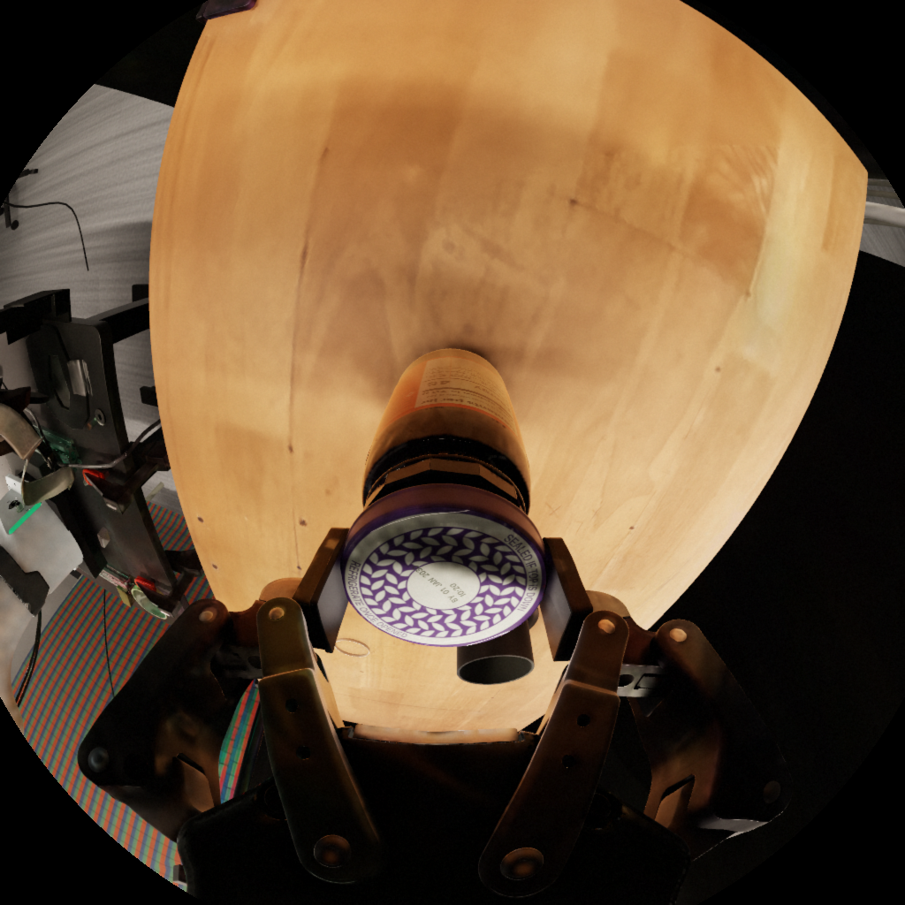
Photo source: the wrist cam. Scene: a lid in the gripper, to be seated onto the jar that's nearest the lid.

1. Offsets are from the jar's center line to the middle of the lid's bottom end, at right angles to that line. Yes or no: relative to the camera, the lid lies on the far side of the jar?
Yes
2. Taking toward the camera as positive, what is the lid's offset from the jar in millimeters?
-0.8 mm
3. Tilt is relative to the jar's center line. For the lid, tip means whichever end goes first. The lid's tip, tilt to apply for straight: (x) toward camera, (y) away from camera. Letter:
x
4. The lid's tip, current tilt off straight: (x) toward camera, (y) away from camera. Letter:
y
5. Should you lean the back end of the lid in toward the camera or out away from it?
away
